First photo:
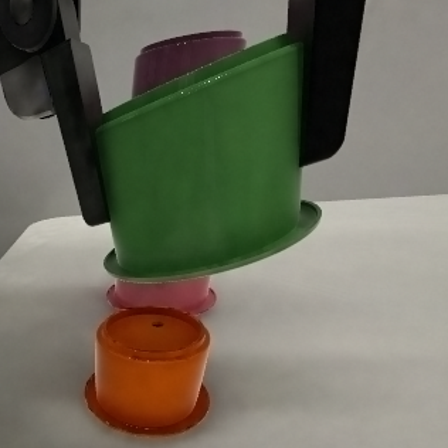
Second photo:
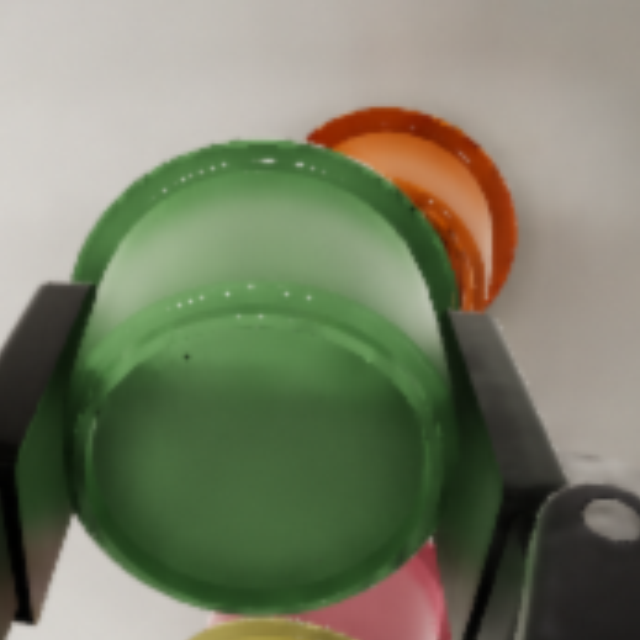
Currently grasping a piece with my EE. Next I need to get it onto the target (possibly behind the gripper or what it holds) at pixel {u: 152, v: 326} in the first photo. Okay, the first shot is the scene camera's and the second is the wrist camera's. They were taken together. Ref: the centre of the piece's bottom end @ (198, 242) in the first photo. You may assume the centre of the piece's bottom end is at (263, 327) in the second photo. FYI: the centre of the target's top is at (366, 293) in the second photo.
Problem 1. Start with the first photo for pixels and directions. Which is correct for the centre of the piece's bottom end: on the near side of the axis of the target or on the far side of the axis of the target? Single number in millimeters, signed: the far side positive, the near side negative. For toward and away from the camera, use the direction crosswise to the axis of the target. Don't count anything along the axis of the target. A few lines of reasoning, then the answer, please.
The first photo: leading end at (198, 242), target at (152, 326)
The second photo: leading end at (263, 327), target at (366, 293)
Let g be the gap along the axis, d the offset away from the first photo's camera, and s the offset to the right in the first photo
s ≈ 10.5 mm
In the first photo it looks 24.4 mm out along the axis: 0.89 g + 0.46 d - 0.02 s = 24.4
In the second photo it looks 9.8 mm out along the axis: 0.44 g + 0.88 d + 0.18 s = 9.8
Solving: g = 31.0 mm, d = -6.5 mm
Final answer: -6.5
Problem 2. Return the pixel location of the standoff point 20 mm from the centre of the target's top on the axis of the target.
(158, 272)
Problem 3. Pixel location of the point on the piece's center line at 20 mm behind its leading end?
(192, 163)
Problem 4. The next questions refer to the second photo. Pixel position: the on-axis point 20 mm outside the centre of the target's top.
(345, 346)
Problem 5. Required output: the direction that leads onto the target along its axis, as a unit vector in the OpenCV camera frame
[0.32, -0.49, 0.81]
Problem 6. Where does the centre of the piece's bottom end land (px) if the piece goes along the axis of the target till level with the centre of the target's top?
(311, 246)
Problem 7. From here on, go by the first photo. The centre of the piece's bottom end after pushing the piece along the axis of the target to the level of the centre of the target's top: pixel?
(181, 337)
